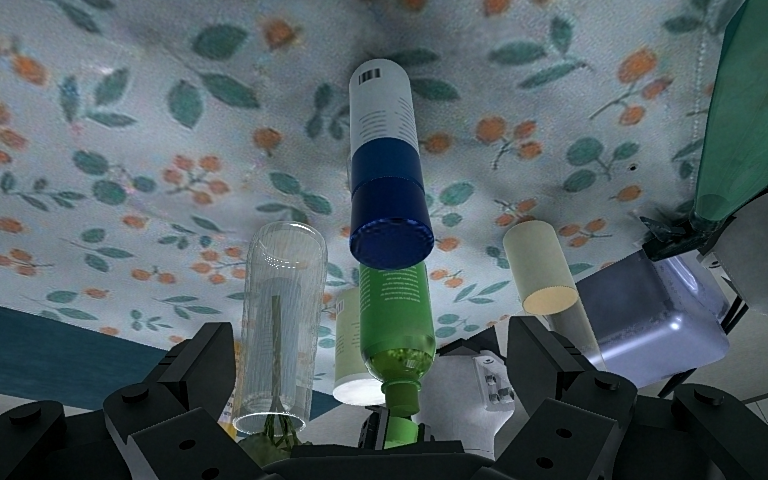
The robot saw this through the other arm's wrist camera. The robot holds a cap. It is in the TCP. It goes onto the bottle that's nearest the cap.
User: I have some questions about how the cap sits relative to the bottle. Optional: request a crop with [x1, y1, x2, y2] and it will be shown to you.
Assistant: [340, 380, 440, 480]
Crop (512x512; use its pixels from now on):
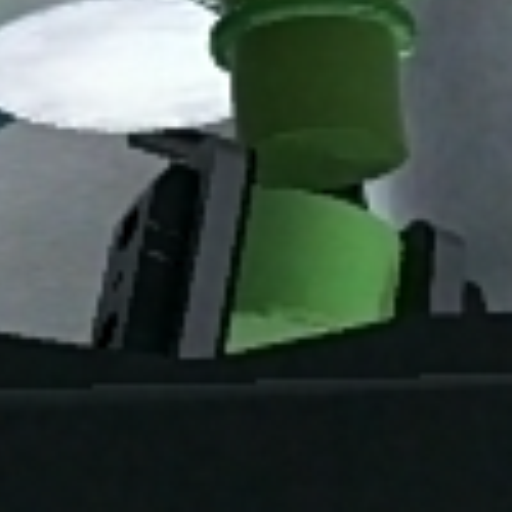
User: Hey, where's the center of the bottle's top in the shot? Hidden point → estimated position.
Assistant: (321,159)
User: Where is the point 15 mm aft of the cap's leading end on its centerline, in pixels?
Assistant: (288,330)
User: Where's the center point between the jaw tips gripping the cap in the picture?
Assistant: (307,248)
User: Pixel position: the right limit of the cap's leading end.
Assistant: (402,244)
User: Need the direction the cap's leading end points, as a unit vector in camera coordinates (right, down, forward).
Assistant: [0.18, -0.73, 0.65]
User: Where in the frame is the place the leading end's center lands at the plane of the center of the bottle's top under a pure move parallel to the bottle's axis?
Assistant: (301,173)
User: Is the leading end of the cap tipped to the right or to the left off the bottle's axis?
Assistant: right
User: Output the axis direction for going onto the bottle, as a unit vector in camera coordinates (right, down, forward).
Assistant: [-0.05, -0.77, 0.63]
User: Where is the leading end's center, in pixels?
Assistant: (305,228)
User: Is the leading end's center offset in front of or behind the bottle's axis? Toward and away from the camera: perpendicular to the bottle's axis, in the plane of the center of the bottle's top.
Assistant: behind
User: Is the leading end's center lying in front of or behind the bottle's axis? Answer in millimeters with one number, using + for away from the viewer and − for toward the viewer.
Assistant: 5
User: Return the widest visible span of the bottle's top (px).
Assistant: 173 px
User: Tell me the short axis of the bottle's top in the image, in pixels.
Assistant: 60 px
